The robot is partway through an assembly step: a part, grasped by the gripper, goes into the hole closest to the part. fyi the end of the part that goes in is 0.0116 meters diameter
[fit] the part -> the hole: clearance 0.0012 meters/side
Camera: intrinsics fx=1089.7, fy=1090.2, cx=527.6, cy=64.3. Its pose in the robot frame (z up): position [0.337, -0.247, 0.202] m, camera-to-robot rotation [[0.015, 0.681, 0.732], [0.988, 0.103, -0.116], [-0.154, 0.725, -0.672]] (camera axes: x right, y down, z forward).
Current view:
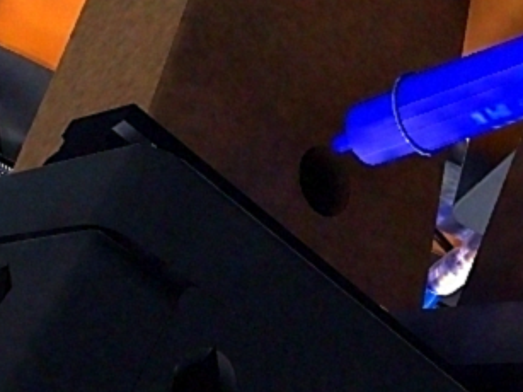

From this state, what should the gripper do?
Move the part 6 mm toward the bottom of the picture and 3 mm further from the camera. Then push it straight in.
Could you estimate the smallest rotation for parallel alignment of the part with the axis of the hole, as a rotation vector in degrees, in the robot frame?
[1, 1, 0]
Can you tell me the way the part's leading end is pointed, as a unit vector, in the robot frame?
[0.53, -0.84, 0.03]
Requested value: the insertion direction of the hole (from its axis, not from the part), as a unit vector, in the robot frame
[0.53, -0.85, 0.00]
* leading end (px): [334, 145]
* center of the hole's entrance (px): [325, 180]
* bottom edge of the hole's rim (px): [336, 216]
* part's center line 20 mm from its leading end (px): [418, 116]
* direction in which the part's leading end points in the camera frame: [-0.83, 0.30, 0.47]
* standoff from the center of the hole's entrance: 7 mm
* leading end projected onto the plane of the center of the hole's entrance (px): [305, 155]
